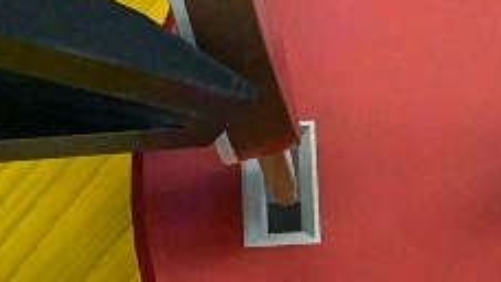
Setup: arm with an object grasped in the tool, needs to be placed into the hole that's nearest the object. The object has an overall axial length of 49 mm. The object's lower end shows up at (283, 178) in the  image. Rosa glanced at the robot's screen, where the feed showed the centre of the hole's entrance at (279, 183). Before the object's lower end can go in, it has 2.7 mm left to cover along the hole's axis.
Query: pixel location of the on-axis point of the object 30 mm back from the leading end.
(225, 8)
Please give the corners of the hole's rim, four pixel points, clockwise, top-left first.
(249, 133), (304, 130), (309, 234), (254, 237)
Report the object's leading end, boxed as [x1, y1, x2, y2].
[269, 147, 298, 209]
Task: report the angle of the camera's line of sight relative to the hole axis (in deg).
22°
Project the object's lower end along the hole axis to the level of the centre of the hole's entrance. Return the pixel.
(285, 187)
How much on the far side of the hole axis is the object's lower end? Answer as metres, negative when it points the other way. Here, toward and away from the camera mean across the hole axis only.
-0.001
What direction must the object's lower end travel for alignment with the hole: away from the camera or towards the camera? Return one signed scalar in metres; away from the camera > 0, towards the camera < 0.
0.001
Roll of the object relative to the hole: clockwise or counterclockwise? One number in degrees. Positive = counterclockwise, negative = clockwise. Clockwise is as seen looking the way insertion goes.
8
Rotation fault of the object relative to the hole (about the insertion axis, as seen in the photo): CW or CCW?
CCW
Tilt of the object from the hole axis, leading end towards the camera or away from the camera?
towards
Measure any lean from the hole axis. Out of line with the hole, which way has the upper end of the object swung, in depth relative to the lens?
Away from the lens
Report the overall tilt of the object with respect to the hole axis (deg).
15°
